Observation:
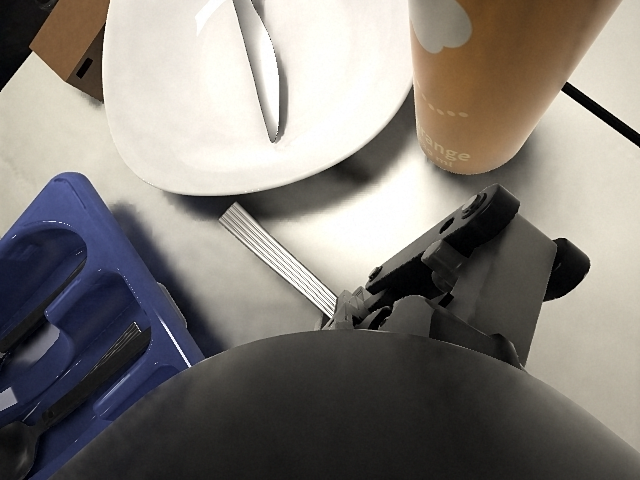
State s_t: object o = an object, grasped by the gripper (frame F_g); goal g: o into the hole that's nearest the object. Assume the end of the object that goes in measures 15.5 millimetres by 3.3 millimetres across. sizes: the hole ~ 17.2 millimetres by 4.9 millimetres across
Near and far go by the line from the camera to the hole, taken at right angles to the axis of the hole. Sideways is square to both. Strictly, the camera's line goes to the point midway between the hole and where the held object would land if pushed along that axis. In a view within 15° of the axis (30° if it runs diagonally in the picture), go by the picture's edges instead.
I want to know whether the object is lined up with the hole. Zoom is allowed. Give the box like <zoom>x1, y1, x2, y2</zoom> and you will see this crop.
<zoom>0, 0, 380, 380</zoom>
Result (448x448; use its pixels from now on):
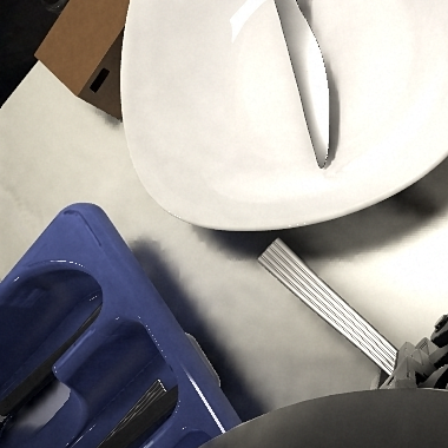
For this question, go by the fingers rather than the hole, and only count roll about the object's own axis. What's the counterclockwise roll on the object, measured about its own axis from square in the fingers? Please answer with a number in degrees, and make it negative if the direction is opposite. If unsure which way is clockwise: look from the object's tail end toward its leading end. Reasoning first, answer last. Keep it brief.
Across its leading end, its midline runs from (256, 260) to (278, 237)
Square in the fingers, that would run from (258, 261) to (276, 236)
So it's rolled about 12° clockwise
=> -12
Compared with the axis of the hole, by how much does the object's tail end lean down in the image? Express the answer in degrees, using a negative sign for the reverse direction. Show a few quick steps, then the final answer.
Leading end at (267, 248)
50 mm back along its center line: (336, 312)
If it were straight, that would be at (338, 314)
The difference has a component of 0.7 px up in the image
At about 2.25 px/mm, that's 0.7 / 2.25 = 0.3 mm
Its tail end leans asin(0.3 / 50) = 0° that way
=> 0
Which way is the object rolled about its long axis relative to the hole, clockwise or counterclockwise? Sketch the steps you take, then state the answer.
Across its leading end, its midline runs from (256, 260) to (278, 237)
Matched to the hole, that would run from (258, 261) to (276, 235)
So it's rolled about 12° clockwise
=> clockwise
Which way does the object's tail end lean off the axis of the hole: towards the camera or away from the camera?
towards
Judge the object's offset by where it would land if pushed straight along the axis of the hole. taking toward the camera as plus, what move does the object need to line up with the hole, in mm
-6.8 mm
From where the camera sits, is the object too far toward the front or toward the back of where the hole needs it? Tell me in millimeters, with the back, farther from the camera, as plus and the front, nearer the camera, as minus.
-6.8 mm
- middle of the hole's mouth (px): (99, 80)
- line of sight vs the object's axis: 55°
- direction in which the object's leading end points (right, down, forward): [-0.71, -0.60, 0.36]
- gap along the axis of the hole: 177.6 mm
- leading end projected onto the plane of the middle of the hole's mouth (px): (84, 77)
